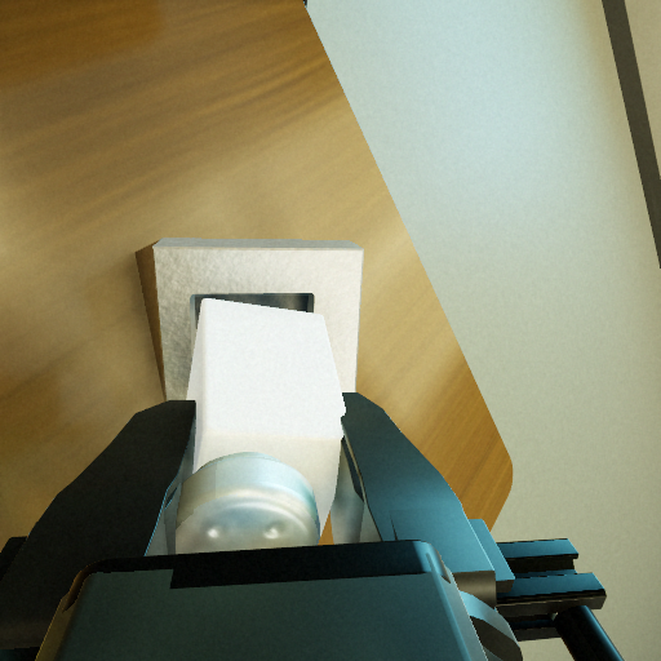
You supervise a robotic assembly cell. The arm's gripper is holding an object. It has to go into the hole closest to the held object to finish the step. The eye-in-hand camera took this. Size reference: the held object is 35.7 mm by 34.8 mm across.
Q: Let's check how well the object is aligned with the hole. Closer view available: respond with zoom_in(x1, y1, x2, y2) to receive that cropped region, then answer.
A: zoom_in(70, 230, 430, 590)
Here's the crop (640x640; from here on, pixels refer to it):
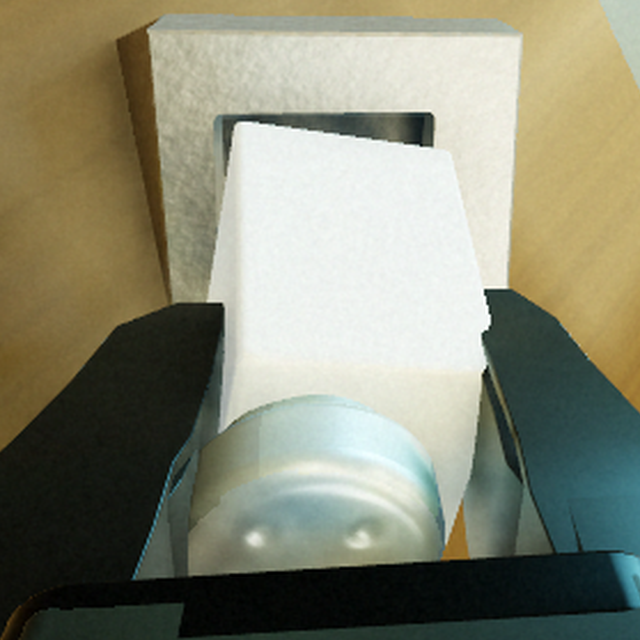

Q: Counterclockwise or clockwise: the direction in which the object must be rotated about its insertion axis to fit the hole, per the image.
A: counterclockwise

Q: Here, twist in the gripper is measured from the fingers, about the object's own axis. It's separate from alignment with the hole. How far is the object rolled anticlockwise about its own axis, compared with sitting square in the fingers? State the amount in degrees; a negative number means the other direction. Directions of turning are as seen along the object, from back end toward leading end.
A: -9

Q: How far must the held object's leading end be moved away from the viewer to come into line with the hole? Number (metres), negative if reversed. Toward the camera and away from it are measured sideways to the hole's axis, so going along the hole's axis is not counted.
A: +0.0001

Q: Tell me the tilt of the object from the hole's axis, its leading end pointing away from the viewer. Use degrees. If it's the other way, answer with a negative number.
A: -8

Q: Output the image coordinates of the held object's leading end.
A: (327, 227)

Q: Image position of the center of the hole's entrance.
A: (326, 215)

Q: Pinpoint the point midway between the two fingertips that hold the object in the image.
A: (345, 360)

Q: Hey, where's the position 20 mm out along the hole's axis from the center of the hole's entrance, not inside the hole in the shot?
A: (329, 262)

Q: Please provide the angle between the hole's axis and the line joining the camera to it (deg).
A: 21

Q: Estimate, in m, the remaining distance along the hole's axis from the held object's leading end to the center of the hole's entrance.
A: 0.0058 m

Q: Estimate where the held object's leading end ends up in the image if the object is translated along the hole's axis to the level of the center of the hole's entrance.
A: (326, 214)

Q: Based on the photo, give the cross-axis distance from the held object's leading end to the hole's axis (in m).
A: 0.0002
